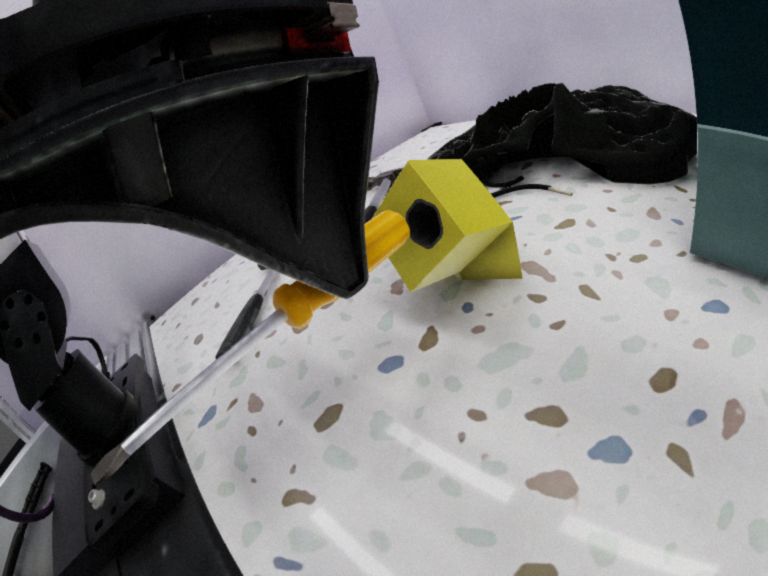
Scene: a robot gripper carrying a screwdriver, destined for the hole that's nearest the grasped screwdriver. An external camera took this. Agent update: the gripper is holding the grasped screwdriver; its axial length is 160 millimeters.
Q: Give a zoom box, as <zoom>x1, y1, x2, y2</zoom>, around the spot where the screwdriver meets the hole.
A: <zoom>290, 110, 530, 350</zoom>
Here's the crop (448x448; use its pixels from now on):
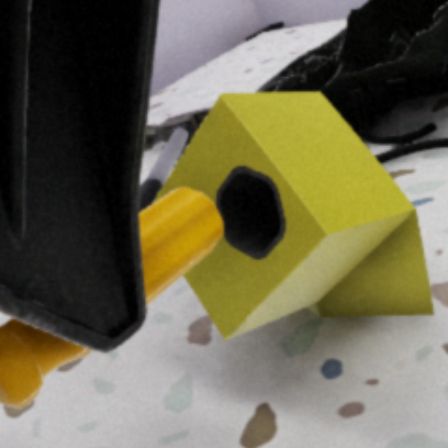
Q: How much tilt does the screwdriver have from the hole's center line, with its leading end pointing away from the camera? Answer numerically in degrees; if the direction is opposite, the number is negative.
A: 3
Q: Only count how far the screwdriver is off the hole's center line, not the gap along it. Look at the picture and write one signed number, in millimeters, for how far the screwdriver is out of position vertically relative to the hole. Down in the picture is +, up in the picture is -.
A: -2.0 mm
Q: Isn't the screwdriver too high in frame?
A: Yes
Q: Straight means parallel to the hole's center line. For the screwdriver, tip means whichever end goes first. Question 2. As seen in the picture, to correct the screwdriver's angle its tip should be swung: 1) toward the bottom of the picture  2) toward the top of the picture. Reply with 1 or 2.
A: 1
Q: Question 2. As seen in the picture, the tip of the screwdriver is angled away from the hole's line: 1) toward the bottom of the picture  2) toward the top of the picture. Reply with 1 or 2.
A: 2
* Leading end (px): (198, 216)
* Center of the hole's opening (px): (249, 212)
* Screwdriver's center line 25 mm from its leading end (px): (132, 266)
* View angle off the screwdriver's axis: 48°
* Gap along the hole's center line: 17.7 mm
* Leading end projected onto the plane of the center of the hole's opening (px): (246, 205)
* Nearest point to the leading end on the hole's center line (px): (201, 223)
